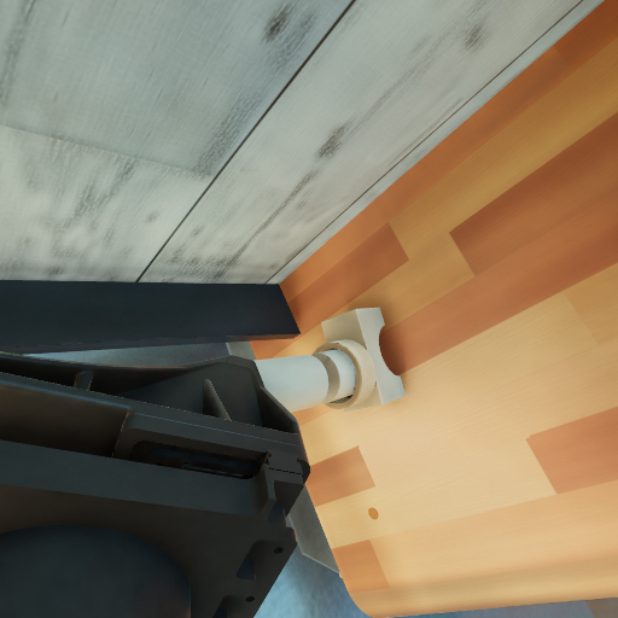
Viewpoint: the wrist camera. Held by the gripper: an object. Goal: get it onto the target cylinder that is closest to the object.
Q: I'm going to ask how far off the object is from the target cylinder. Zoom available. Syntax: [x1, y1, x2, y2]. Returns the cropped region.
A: [230, 290, 360, 420]
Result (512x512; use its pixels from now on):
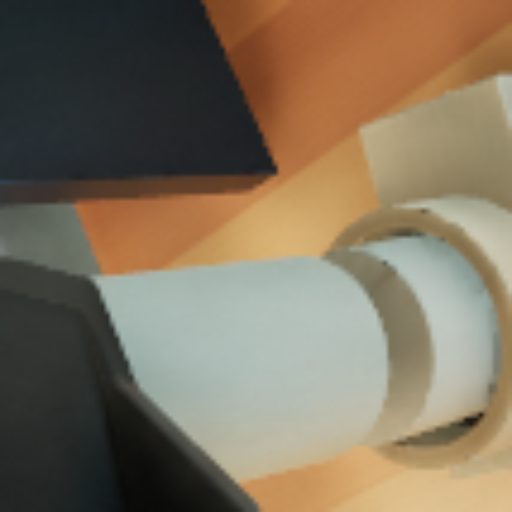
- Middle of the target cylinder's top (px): [354, 347]
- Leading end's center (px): [308, 357]
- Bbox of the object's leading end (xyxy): [234, 256, 389, 460]
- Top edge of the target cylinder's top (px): [328, 250]
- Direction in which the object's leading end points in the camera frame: [0.65, 0.01, 0.76]
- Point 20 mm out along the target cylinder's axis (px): [261, 371]
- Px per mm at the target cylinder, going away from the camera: 5.3
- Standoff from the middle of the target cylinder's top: 9.4 mm
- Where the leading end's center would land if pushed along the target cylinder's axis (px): [351, 346]
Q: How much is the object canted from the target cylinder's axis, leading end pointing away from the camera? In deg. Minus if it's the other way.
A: +1
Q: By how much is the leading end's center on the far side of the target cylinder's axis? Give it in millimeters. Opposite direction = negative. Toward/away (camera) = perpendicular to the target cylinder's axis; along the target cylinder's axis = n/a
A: +0.5
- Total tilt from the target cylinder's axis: 3°
